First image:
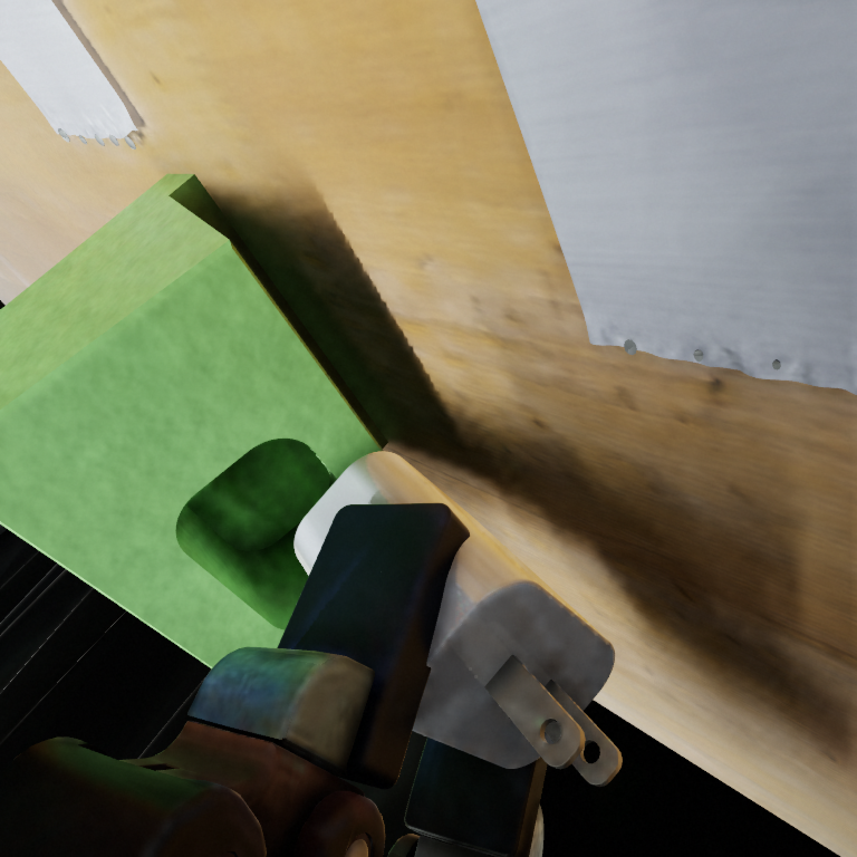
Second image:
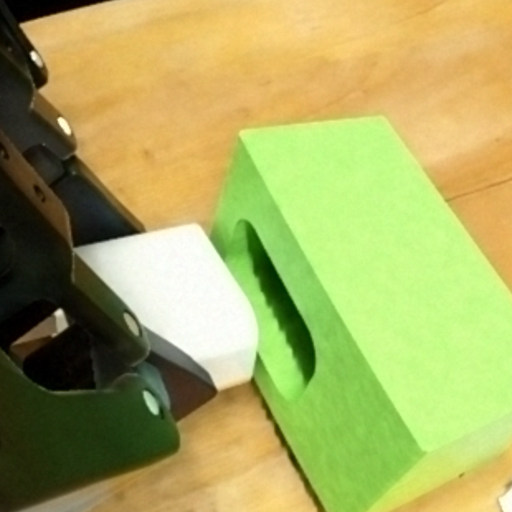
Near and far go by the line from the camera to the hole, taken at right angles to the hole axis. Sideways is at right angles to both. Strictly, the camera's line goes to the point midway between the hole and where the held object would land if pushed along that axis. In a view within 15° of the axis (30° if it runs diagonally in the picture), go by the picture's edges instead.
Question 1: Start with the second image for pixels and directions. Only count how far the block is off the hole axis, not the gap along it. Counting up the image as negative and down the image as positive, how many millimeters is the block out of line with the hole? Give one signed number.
-5.0 mm

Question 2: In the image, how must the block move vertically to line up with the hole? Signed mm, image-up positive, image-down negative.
-5.0 mm

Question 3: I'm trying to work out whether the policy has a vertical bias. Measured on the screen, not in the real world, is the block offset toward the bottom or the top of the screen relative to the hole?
Top

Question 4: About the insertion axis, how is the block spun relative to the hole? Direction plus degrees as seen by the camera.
CCW 11°

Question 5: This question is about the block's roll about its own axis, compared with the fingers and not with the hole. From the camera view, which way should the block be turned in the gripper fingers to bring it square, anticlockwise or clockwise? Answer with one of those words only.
clockwise

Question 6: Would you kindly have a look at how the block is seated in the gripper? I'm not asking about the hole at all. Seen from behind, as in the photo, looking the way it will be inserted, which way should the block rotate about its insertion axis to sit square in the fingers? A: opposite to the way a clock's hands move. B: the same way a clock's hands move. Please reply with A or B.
B

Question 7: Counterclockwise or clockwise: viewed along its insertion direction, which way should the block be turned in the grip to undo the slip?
It should be turned clockwise in the grip.

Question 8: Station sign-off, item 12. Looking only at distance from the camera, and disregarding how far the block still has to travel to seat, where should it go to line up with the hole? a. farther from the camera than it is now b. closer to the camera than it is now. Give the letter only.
b
